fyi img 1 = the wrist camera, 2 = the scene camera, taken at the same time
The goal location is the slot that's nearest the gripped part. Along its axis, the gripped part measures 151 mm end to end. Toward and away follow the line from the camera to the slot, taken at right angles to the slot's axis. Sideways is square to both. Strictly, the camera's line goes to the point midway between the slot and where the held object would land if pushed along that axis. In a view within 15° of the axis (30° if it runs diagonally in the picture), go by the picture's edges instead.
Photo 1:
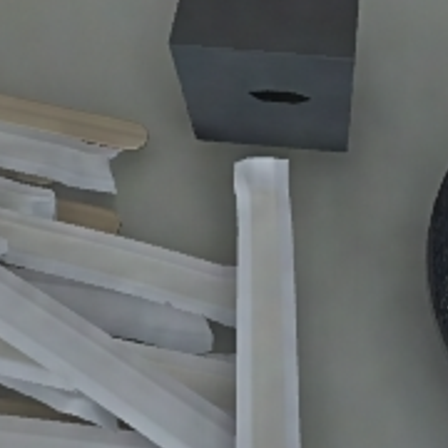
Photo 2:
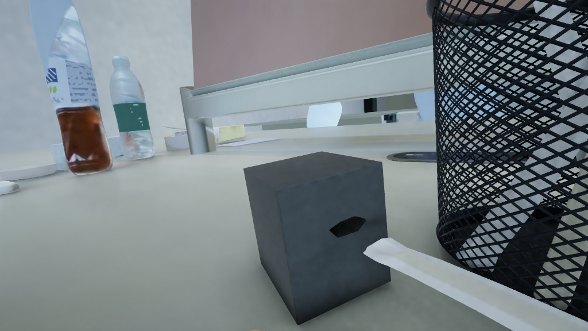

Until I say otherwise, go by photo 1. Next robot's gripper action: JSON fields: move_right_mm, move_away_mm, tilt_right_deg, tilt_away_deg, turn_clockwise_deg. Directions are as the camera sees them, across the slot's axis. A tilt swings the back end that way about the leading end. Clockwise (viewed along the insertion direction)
{"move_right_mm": 1.7, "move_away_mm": 0.4, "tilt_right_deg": -9, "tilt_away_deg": 0, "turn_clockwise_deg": 0}
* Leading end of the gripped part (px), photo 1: (261, 158)
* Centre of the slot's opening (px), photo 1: (278, 96)
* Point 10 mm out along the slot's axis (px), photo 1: (272, 141)
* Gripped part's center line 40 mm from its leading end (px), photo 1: (265, 386)
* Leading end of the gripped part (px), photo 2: (375, 245)
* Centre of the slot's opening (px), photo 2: (348, 226)
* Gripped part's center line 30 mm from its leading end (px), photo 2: (525, 316)
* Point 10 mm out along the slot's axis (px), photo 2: (369, 239)
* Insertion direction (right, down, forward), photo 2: [-0.40, -0.14, 0.91]
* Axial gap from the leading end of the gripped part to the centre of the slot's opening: 1.4 cm
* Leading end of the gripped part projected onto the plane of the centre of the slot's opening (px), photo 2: (343, 226)
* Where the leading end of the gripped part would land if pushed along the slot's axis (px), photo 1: (271, 94)
